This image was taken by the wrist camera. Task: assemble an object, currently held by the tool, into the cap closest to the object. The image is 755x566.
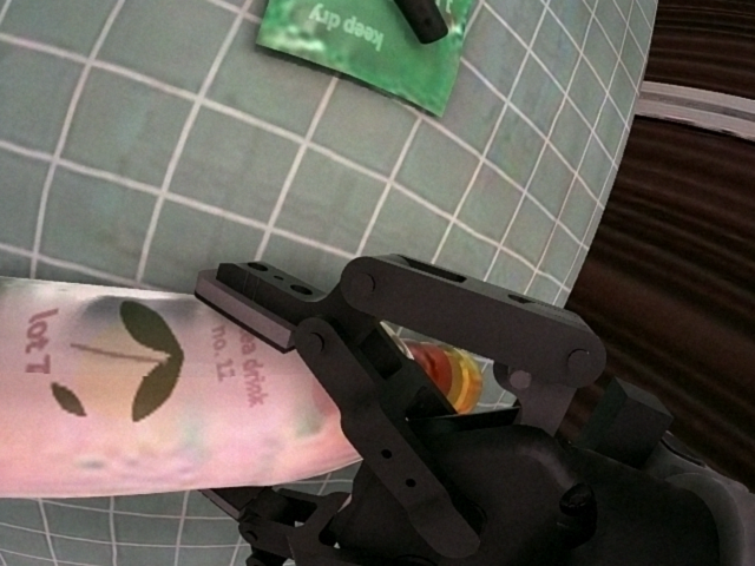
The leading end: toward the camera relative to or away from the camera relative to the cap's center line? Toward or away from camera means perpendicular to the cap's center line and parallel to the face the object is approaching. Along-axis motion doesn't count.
Toward
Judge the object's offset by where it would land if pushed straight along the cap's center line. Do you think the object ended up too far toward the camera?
Yes
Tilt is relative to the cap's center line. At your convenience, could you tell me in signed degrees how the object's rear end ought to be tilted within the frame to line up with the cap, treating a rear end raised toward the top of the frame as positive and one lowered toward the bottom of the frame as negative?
+12°
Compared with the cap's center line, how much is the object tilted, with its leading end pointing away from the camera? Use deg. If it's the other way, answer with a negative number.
5
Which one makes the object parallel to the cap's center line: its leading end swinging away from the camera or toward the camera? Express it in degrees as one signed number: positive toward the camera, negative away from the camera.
5
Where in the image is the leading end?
[424, 375]
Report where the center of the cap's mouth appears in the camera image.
[436, 383]
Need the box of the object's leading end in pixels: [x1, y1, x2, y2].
[399, 342, 453, 408]
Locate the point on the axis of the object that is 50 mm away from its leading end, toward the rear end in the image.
[349, 384]
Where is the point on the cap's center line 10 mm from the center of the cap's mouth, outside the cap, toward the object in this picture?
[424, 380]
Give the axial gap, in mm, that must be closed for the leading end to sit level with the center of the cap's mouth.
13.4 mm
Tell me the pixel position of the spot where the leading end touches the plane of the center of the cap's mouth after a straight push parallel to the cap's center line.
[441, 379]
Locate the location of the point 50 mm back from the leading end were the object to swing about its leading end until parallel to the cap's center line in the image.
[347, 358]
